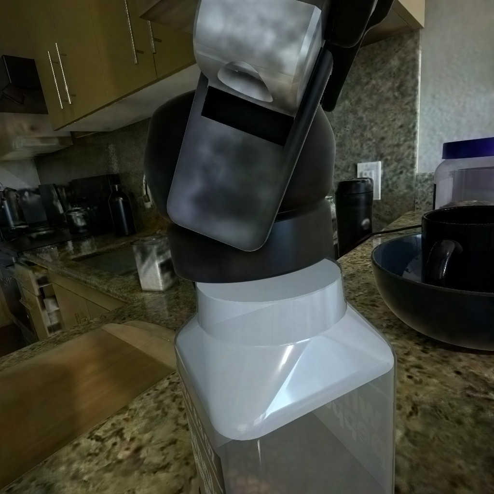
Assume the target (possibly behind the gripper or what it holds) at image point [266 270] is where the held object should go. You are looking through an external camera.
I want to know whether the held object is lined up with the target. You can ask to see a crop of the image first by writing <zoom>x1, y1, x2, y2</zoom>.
<zoom>120, 130, 390, 400</zoom>
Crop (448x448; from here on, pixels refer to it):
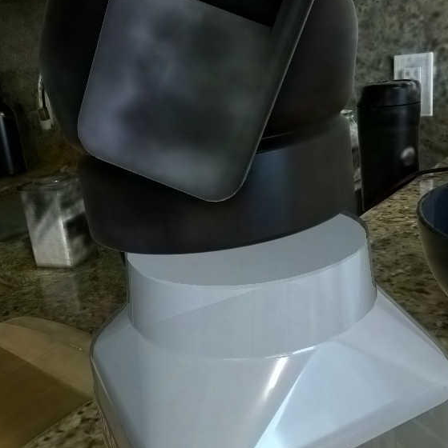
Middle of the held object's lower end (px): [221, 208]
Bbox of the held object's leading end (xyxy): [90, 176, 355, 257]
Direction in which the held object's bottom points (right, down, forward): [0.15, 0.96, 0.23]
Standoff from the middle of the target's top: 3.6 mm
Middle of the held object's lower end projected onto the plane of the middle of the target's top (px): [223, 226]

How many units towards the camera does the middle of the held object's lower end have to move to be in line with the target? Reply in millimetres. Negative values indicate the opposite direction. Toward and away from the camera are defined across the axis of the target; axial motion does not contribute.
+4.4

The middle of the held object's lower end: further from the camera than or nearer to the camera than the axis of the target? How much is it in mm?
Further, 4.4 mm

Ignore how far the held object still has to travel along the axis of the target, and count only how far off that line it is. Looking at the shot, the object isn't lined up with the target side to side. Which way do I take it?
Right

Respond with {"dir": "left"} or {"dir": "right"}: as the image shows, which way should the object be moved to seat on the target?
{"dir": "right"}

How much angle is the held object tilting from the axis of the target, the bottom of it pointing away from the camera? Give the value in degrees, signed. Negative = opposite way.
-1

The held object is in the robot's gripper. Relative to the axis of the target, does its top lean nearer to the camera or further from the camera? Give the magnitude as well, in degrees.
Further, 1 deg
